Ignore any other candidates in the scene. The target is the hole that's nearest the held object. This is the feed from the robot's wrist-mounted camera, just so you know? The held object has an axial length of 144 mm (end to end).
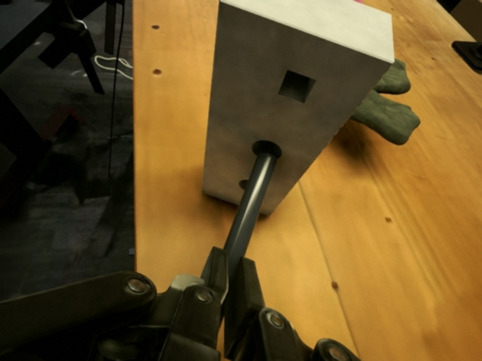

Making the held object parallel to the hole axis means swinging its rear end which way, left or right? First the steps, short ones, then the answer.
Leading end at (268, 156)
50 mm back along its center line: (237, 243)
If it were straight, that would be at (243, 240)
The difference has a component of 4.8 px left
At about 2.11 px/mm, that's 4.8 / 2.11 = 2.3 mm
Its rear end leans asin(2.3 / 50) = 3° that way, so its leading end points right
Answer: Right
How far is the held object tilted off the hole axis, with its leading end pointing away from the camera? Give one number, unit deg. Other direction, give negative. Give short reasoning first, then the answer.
If it were straight, the held object would be seen about 52° from end-on
It's seen about 66° from end-on
Its rear end leans 66 - 52 = 14° farther from the camera, so its leading end points closer to the camera
Answer: -14
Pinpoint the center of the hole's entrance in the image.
(266, 150)
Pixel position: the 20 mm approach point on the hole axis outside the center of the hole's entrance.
(257, 179)
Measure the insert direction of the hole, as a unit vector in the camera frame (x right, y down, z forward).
[0.28, -0.82, 0.51]
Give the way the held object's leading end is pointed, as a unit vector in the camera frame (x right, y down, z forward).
[0.33, -0.90, 0.28]
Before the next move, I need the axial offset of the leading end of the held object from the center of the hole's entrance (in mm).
2.9 mm
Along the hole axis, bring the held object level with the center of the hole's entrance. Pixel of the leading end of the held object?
(269, 152)
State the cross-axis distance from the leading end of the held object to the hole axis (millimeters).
1.8 mm
